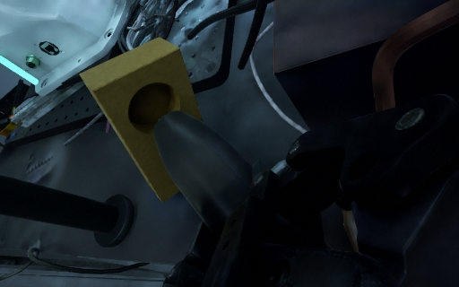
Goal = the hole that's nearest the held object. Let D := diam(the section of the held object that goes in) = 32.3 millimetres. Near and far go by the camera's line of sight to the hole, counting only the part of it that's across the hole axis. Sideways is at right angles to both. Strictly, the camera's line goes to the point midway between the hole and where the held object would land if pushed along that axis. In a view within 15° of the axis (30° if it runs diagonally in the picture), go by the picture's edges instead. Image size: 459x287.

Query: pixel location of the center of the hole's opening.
[155, 109]

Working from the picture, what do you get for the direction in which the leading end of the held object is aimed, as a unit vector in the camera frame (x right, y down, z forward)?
[-0.63, -0.65, 0.44]

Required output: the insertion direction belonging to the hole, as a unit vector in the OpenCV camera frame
[-0.60, -0.48, 0.64]

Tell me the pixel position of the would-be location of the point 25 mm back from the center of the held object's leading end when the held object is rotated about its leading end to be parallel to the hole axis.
[189, 144]

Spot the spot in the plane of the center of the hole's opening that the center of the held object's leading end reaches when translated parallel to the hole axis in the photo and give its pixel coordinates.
[161, 117]

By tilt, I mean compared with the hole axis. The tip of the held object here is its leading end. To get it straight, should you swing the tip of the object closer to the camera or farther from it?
farther

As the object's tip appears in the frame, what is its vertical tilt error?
Tip tilted up

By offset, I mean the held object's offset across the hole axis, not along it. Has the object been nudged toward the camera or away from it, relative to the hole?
Away from it

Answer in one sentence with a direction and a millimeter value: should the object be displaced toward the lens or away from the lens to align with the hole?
It should be displaced 7.7 mm toward the lens.
